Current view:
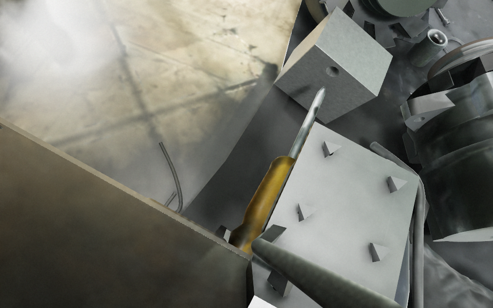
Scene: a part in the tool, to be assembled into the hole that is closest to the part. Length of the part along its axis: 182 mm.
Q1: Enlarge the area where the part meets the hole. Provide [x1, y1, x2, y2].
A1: [290, 20, 390, 120]
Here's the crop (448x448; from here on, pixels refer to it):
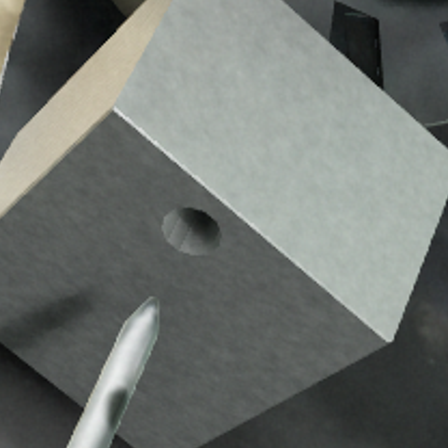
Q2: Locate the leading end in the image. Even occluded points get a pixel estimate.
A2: (153, 301)
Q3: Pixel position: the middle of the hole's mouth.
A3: (191, 231)
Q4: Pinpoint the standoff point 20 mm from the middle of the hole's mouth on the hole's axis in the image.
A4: (154, 306)
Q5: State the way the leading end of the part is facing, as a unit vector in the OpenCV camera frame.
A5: [0.41, -0.72, 0.56]
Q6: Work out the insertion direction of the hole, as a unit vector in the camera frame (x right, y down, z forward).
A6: [0.45, -0.78, 0.43]
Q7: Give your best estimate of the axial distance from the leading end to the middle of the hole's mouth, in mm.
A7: 16.8
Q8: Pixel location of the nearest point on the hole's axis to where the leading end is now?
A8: (160, 294)
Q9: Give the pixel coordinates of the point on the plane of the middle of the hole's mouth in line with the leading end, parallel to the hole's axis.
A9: (184, 238)
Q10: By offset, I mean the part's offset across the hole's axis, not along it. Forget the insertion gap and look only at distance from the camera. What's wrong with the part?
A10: Too far from the camera.
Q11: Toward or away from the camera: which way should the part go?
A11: Toward the camera
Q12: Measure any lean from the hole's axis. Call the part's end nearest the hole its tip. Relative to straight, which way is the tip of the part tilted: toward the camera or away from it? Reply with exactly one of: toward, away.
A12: away
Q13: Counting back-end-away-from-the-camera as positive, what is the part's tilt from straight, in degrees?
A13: -9 degrees
